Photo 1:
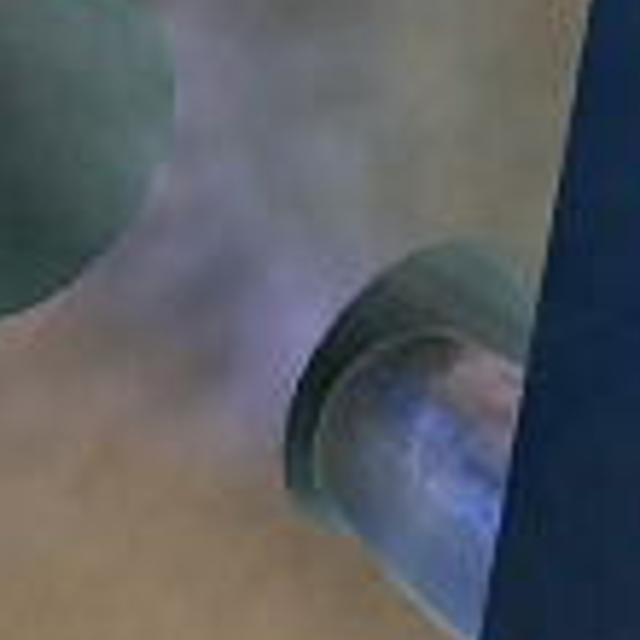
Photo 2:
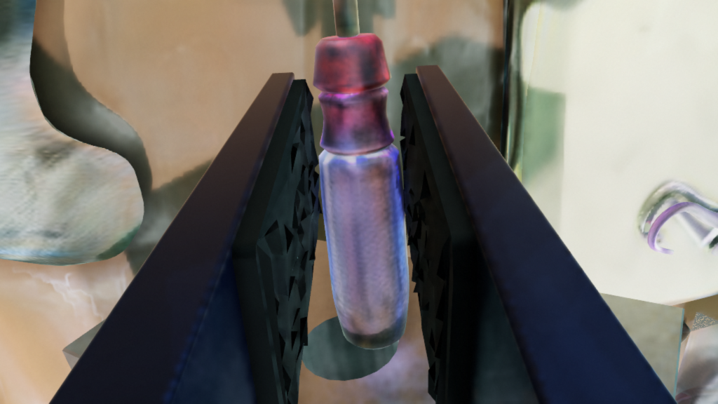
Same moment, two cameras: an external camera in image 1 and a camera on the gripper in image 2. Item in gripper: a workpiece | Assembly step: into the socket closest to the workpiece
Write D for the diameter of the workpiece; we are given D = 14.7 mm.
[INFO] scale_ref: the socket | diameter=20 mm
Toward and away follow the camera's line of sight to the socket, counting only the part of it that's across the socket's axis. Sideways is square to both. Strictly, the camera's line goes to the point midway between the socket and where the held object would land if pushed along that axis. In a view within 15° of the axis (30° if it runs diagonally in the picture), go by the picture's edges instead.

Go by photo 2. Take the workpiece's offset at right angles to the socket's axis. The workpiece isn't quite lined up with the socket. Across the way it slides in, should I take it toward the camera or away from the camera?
away
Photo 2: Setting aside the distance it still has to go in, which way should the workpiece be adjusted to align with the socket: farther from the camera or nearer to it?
Farther
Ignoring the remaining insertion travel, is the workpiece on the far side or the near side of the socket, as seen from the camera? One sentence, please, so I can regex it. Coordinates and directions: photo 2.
It is on the near side.
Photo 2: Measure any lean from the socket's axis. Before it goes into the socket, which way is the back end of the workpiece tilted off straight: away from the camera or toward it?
The back end is tilted 3° away from the camera.
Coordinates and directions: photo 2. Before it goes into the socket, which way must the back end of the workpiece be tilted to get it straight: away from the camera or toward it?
The back end must be tilted 3° toward the camera.
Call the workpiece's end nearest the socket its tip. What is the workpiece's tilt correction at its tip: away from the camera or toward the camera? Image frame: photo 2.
The tip needs 3° away from the camera.
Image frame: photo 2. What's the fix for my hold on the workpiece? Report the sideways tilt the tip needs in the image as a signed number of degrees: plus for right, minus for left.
4°
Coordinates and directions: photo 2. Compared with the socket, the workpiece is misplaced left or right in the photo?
Right
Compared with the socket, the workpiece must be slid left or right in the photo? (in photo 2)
Left
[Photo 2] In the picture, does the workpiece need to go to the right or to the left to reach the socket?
It needs to go to the left.
